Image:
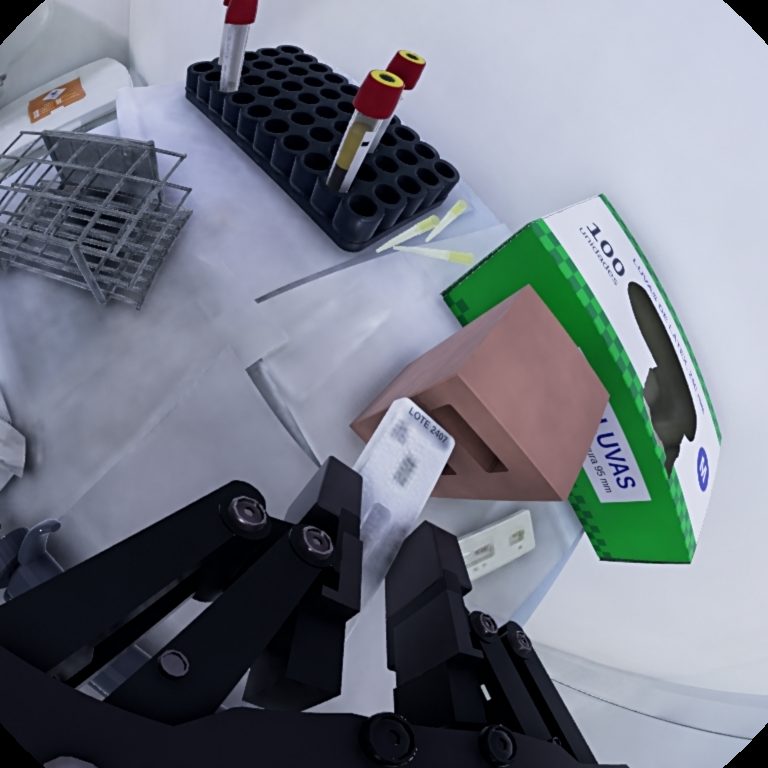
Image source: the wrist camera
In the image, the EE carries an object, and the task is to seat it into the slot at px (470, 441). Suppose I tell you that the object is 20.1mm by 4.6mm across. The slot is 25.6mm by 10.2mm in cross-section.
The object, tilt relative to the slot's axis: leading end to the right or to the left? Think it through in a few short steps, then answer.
Leading end at (427, 419)
30 mm back along its center line: (370, 520)
If it were straight, that would be at (351, 507)
The difference has a component of 22.8 px to the right
At about 4.29 px/mm, that's 22.8 / 4.29 = 5.3 mm
Its tail end leans asin(5.3 / 30) = 10° that way, so its leading end points to the left
=> Left
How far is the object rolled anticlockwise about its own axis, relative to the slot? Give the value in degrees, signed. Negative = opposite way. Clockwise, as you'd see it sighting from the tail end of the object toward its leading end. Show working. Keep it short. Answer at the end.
Across its leading end, its midline runs from (400, 395) to (452, 441)
Matched to the slot, that would run from (398, 396) to (454, 440)
So it's rolled about 7° clockwise
=> -7
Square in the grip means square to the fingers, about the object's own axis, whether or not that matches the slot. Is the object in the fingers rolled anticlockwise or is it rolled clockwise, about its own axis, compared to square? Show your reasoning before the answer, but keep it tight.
Across its leading end, its midline runs from (400, 395) to (452, 441)
Square in the fingers, that would run from (398, 396) to (454, 440)
So it's rolled about 5° clockwise
=> Clockwise
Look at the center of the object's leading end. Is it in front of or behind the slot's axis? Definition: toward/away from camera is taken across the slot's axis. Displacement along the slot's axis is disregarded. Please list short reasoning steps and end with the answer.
Leading end at (427, 419), slot at (470, 441)
Gap along the axis ≈ 3.5 mm
Pushed straight in, it lands at (434, 410)
Its miss has a component of 2.7 px toward the viewer
Scale that way ≈ 1.79 px/mm
Offset = 2.7 / 1.79 = 1.5 mm
=> In front
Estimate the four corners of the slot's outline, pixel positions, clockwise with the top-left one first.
(429, 410), (449, 403), (510, 471), (486, 473)
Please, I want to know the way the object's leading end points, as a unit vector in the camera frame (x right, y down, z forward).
[0.48, -0.74, 0.46]
